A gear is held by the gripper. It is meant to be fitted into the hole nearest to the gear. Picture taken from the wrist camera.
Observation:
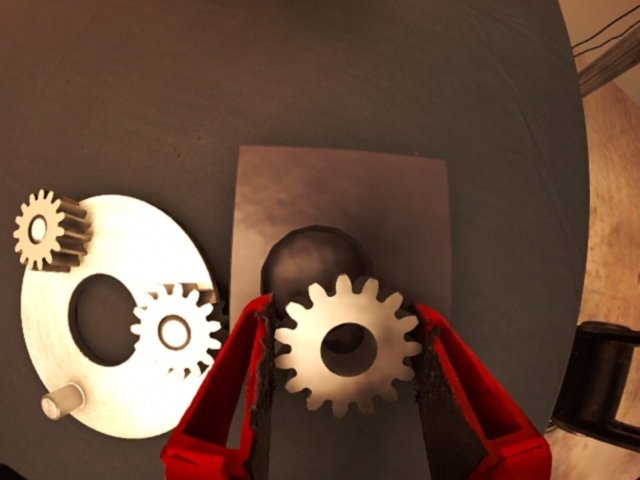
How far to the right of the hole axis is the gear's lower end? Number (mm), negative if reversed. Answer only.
7
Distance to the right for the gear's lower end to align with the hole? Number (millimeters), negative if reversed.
-7
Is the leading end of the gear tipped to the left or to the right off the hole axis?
Right
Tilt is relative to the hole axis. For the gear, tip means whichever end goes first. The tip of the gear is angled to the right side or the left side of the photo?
It is angled to the right side.
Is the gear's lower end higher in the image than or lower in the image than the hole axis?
Lower
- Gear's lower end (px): (342, 333)
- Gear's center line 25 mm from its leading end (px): (348, 350)
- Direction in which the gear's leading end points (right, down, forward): [0.01, 0.11, 0.99]
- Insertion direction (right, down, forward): [-0.11, 0.13, 0.99]
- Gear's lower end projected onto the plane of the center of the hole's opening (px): (336, 328)
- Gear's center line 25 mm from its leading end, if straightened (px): (358, 347)
